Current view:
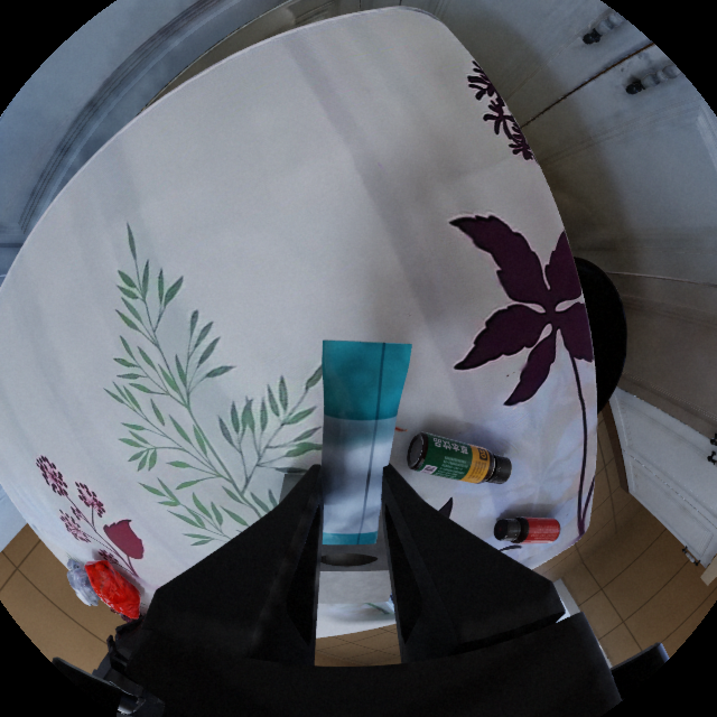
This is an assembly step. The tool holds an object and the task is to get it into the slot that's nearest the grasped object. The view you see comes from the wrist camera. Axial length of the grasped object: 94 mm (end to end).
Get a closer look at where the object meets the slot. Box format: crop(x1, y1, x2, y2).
crop(180, 330, 460, 610)
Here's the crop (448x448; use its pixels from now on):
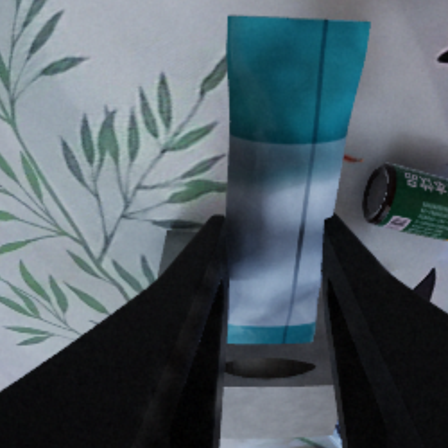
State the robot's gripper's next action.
Swing the object's tail end 5° further from the camera, pivoting on its leading end. Shift the object 3 mm further from the camera. Then slide it straight in.
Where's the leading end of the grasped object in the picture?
(267, 342)
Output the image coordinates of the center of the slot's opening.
(266, 368)
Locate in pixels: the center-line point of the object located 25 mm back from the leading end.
(273, 288)
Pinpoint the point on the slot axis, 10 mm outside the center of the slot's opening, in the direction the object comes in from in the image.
(268, 349)
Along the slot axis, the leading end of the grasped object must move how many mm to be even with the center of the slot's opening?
17 mm
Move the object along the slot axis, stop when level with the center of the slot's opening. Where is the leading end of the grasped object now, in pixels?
(263, 375)
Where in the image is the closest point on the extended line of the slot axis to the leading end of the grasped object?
(269, 335)
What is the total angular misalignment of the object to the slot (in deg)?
5
